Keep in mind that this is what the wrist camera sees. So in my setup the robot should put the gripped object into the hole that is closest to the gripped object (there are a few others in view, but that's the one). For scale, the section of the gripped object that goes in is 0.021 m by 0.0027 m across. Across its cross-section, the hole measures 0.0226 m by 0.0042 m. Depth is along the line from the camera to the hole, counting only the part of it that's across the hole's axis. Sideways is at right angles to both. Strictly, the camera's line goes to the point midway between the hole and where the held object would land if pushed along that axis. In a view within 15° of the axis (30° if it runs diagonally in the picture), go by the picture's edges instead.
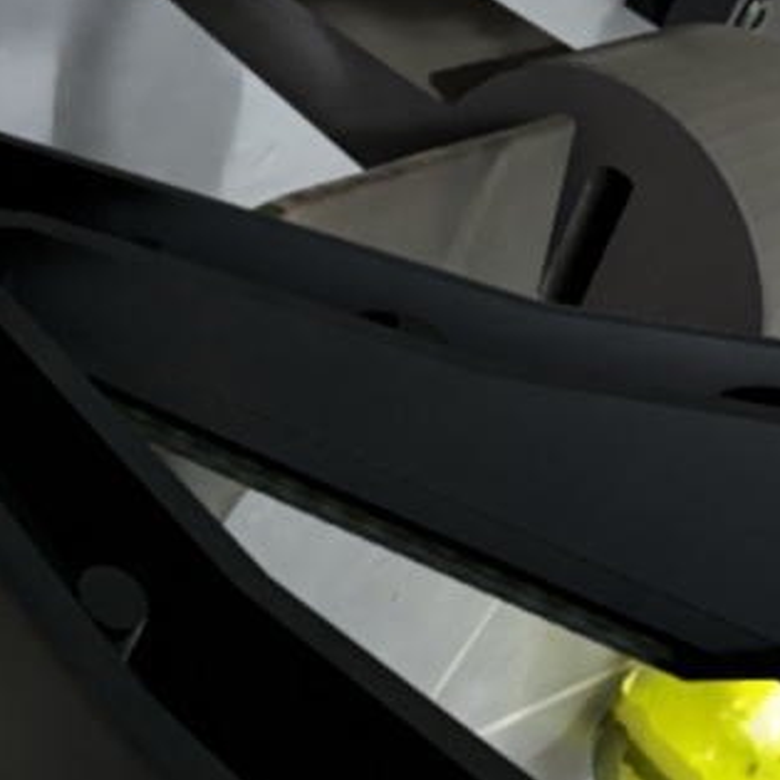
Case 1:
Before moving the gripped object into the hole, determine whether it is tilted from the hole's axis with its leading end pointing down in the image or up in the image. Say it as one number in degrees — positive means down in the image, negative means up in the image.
-1
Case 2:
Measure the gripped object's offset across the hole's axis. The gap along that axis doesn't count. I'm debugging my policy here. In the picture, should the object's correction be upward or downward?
Downward
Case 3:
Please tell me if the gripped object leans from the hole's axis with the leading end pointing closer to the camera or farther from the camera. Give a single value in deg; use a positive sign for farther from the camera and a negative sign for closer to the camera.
4
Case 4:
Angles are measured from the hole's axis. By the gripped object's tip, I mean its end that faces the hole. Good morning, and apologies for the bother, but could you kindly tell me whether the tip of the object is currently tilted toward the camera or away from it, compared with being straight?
Away
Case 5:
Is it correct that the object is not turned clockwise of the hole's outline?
Yes
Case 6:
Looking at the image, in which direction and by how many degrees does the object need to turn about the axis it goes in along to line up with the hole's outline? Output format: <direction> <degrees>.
clockwise 13
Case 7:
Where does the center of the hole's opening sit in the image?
[571, 272]
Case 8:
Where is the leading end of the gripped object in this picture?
[545, 222]
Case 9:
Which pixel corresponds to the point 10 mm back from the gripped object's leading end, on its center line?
[486, 246]
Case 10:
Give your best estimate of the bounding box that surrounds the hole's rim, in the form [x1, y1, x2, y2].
[509, 155, 636, 385]
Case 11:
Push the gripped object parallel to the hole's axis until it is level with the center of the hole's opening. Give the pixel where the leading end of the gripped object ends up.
[554, 219]
